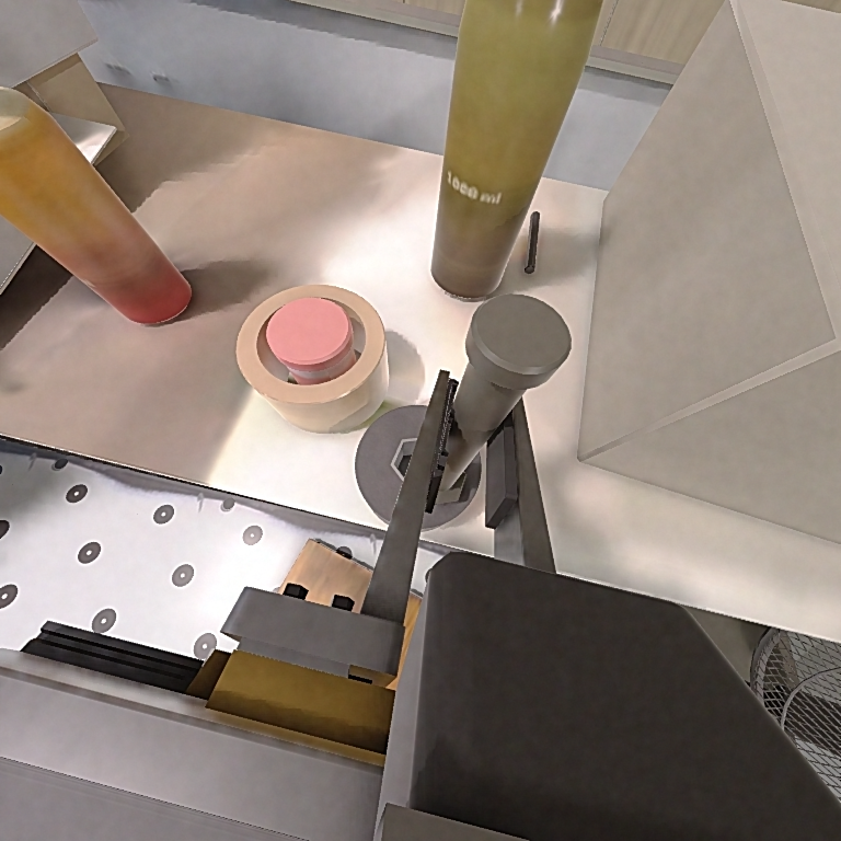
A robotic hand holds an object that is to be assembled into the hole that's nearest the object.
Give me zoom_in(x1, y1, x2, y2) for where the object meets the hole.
zoom_in(330, 400, 520, 590)
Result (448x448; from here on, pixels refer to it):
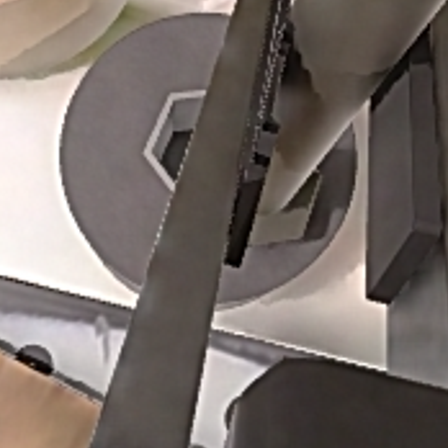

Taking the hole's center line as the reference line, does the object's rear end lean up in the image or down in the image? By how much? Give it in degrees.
1 deg up

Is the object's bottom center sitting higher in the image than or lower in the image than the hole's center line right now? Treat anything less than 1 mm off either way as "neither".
lower

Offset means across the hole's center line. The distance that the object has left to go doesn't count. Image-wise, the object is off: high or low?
Low

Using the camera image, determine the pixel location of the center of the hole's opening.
(210, 144)

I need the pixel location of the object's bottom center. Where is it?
(257, 189)

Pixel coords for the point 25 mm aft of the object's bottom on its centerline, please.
(272, 165)

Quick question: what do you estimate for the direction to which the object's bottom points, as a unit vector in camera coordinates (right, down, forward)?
[-0.08, 0.42, 0.91]

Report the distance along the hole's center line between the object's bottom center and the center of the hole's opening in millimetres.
Unclear from this far: roughly 0 to 16 mm. A closer look would settle it.

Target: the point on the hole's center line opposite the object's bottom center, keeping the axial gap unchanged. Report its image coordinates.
(212, 135)

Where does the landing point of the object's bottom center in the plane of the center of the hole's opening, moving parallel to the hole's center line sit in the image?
(253, 196)

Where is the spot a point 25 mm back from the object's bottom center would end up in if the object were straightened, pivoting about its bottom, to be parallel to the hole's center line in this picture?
(270, 166)
